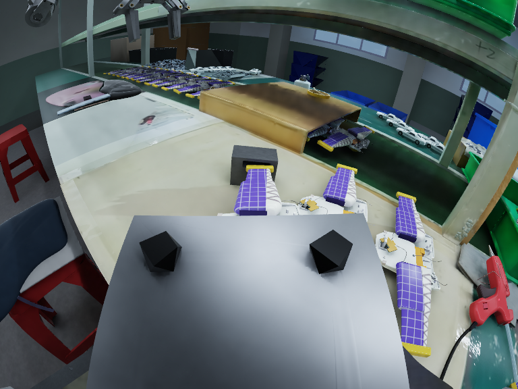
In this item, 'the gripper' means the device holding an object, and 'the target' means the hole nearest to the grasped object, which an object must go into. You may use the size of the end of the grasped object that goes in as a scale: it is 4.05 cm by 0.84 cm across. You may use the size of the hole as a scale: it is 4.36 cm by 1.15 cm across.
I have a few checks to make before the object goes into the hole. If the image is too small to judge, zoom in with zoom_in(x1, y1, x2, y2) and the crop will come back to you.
zoom_in(210, 120, 320, 230)
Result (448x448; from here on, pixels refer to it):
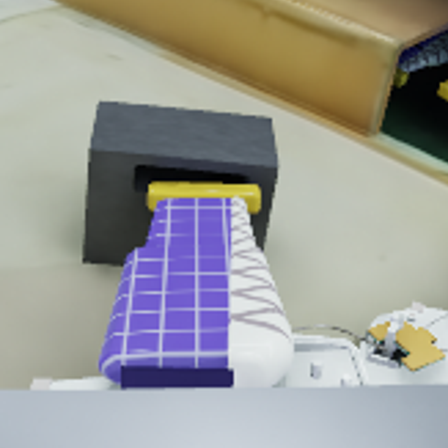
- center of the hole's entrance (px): (191, 183)
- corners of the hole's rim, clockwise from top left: (133, 164), (251, 175), (247, 201), (131, 190)
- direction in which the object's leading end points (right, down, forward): [0.00, -0.50, 0.86]
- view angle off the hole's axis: 30°
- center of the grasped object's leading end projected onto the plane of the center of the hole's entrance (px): (203, 186)
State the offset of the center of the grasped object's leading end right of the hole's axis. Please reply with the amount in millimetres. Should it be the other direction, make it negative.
4.6
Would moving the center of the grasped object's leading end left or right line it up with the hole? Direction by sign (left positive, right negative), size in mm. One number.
4.6
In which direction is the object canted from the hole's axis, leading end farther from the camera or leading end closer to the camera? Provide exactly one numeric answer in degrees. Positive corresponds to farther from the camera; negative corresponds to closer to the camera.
7
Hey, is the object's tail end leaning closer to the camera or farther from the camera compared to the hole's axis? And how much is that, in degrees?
closer, 7°
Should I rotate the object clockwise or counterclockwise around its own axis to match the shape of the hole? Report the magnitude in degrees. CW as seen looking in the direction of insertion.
clockwise, 5°
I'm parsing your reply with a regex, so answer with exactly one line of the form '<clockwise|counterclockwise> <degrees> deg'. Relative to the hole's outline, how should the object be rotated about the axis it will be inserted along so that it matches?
clockwise 5 deg
